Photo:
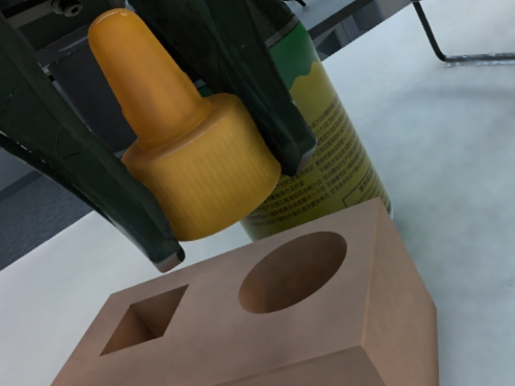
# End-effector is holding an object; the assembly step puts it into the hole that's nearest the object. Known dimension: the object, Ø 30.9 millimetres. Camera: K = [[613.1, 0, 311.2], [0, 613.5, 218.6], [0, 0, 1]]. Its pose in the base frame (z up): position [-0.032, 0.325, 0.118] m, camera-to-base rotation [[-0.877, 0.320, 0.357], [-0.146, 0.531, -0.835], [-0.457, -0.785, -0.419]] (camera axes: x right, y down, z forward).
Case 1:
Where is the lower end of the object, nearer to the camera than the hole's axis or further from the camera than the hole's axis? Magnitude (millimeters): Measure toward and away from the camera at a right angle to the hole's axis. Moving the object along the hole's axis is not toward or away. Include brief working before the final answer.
Lower end at (222,198), hole at (291,270)
Gap along the axis ≈ 28.7 mm
Pushed straight in, it lands at (282,289)
Its miss has a component of 11.5 px nearer to the camera
Scale that way ≈ 1.86 px/mm
Offset = 11.5 / 1.86 = 6.2 mm
=> 6.2 mm nearer
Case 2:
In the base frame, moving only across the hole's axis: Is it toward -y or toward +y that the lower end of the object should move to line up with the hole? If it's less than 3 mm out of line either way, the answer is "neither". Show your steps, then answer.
Move to the right ≈ 4.8 mm, along [-0.88, -0.48, 0.00]
Move further from the camera ≈ 6.1 mm, along [0.48, -0.88, 0.00]
y: 4.8 × -0.48 + 6.1 × -0.88 = -7.7 mm
=> -y
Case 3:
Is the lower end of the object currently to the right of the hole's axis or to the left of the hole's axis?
Left
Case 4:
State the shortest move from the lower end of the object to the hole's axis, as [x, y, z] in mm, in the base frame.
[-1.2, -7.7, 0.0]
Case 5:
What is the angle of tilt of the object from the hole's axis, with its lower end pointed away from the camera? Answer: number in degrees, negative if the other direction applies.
+4
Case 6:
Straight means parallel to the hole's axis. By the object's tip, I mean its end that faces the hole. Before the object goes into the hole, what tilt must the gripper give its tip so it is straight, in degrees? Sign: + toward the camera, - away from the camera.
+4°
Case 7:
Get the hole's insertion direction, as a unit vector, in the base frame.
[0.00, 0.00, -1.00]
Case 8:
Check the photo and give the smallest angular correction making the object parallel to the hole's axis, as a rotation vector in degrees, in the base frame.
[3, 2, 0]
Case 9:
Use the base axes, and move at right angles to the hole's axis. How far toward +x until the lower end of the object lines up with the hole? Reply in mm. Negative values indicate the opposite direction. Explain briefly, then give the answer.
Move to the right ≈ 4.8 mm, along [-0.88, -0.48, 0.00]
Move further from the camera ≈ 6.1 mm, along [0.48, -0.88, 0.00]
x: 4.8 × -0.88 + 6.1 × 0.48 = -1.3 mm
=> -1.3
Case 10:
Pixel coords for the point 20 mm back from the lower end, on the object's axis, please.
(176,126)
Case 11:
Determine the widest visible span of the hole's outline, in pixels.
123
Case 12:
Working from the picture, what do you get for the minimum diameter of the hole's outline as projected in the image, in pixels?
58
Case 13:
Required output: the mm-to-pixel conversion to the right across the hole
3.8
